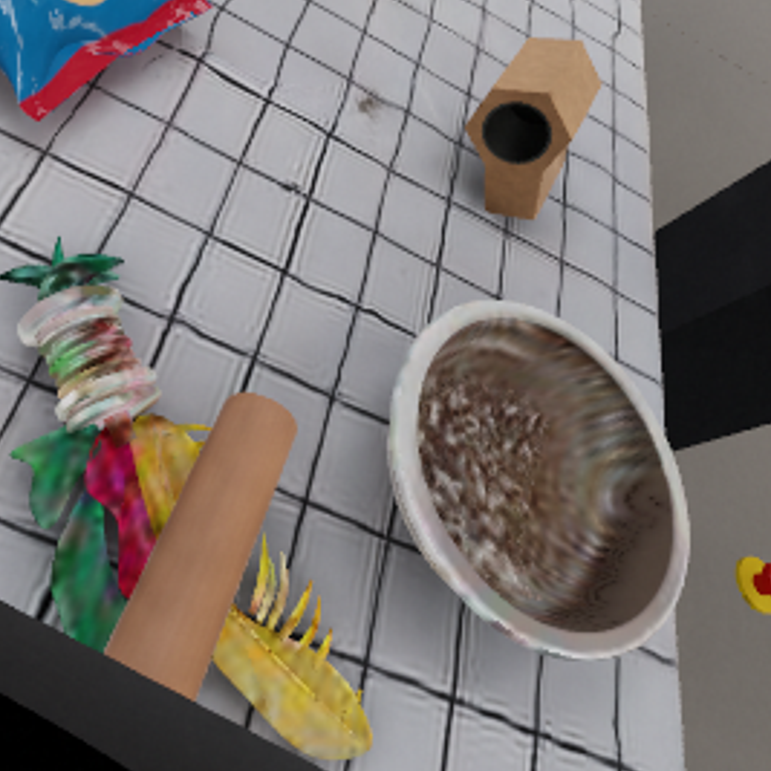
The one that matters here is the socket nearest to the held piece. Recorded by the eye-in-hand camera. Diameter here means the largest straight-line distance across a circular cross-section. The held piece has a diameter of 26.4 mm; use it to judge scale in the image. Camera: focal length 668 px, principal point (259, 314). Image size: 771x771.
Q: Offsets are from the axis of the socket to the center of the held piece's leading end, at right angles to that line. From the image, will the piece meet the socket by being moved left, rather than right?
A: No
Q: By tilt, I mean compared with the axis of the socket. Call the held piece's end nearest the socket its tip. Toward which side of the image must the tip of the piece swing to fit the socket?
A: Right
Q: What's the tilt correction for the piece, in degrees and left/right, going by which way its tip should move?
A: 11.1° right
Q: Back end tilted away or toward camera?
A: toward
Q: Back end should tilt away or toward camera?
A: away
